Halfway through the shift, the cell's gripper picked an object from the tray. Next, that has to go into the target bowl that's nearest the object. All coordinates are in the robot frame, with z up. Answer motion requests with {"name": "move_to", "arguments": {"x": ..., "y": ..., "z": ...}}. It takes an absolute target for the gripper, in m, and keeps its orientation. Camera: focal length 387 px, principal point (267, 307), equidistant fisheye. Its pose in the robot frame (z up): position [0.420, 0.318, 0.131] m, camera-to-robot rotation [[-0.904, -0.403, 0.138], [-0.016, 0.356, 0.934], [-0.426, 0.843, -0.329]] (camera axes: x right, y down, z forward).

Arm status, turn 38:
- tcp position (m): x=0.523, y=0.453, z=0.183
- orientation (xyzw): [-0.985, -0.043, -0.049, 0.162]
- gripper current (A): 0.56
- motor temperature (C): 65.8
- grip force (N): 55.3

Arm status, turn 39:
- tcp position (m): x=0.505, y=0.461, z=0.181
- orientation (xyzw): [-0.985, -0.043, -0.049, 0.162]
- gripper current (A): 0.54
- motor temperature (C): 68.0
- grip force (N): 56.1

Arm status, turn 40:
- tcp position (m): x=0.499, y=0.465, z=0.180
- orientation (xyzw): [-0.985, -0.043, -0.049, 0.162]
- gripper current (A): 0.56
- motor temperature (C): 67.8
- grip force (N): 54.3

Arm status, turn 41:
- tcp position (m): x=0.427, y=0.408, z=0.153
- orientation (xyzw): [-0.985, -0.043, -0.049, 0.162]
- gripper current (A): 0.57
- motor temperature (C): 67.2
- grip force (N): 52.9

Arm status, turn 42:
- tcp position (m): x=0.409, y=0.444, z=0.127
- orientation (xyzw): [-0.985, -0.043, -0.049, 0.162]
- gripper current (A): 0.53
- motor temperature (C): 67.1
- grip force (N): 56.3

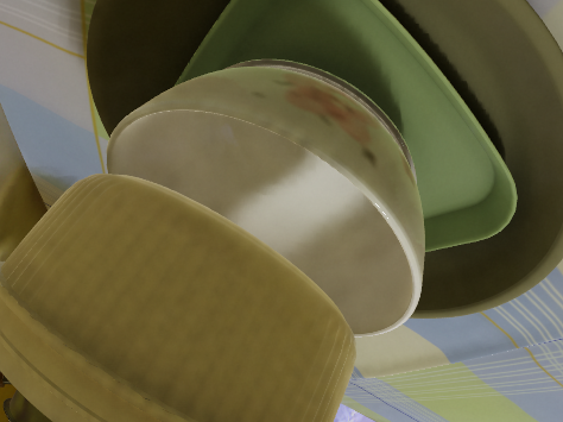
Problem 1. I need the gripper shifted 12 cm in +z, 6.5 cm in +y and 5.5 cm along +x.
{"name": "move_to", "arguments": {"x": 0.464, "y": 0.509, "z": 0.247}}
